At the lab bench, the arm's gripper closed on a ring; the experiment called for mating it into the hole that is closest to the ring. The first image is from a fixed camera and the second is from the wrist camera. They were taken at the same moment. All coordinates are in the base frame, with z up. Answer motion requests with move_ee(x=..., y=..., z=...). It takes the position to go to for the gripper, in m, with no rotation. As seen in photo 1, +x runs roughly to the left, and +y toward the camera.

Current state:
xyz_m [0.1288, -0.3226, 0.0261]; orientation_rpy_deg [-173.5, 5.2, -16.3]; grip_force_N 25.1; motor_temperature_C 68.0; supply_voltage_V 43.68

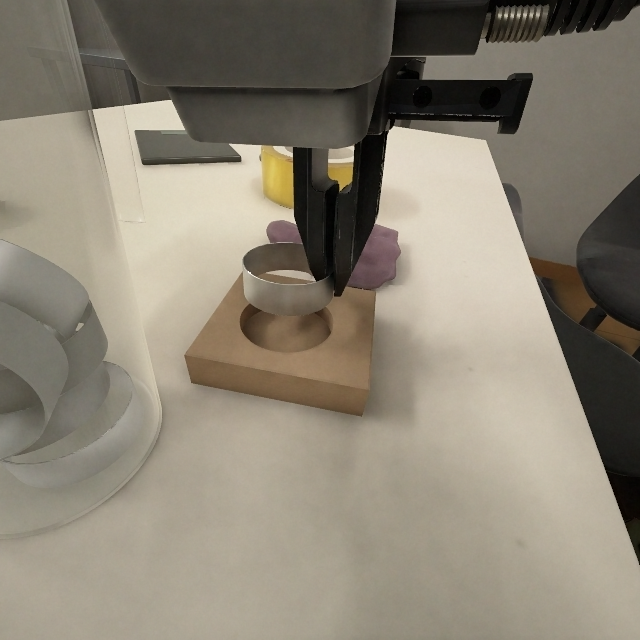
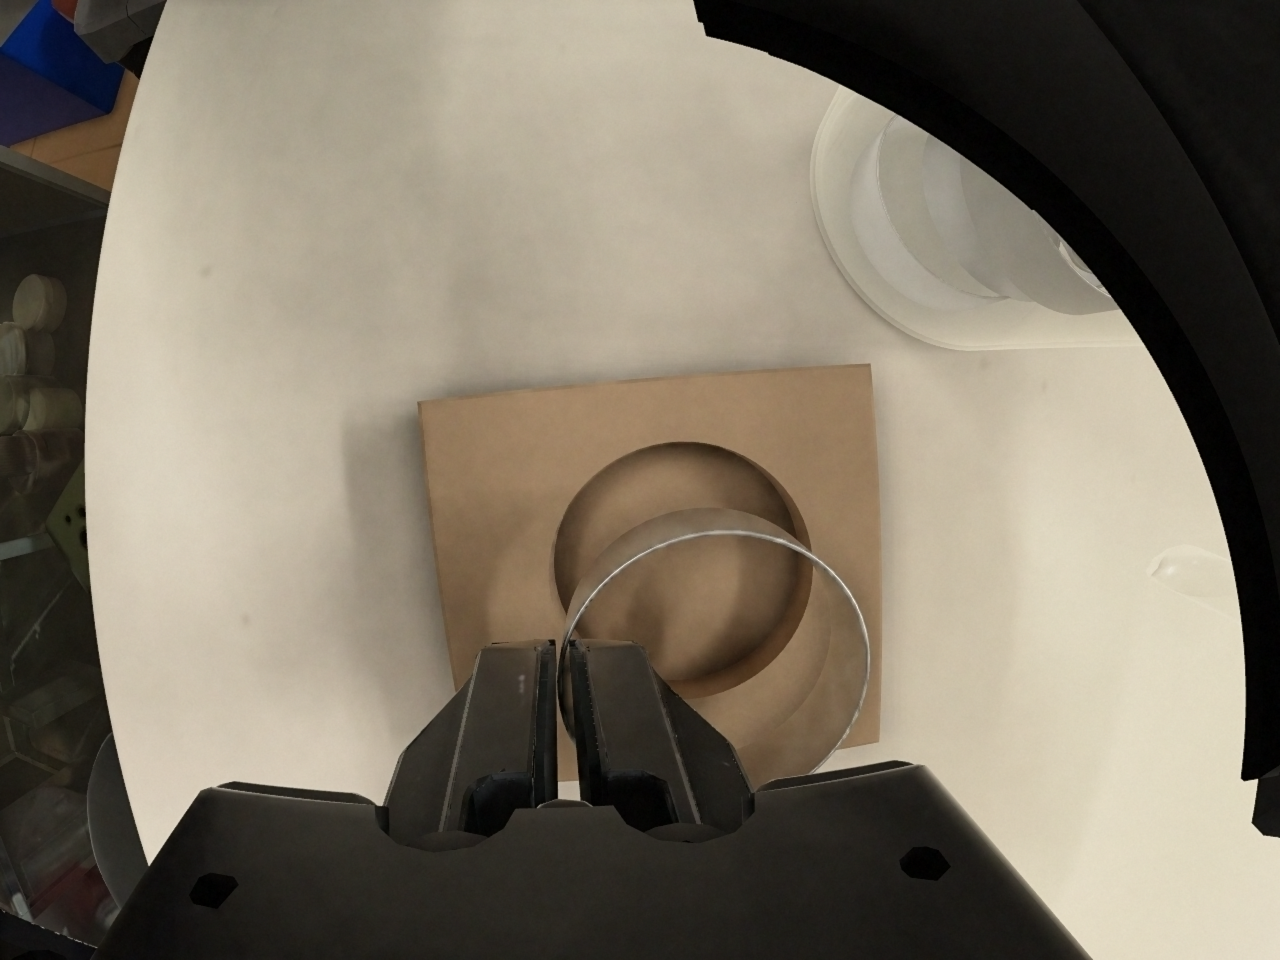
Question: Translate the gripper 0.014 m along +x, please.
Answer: move_ee(x=0.1428, y=-0.3226, z=0.0261)

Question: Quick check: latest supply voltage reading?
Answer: 43.68 V
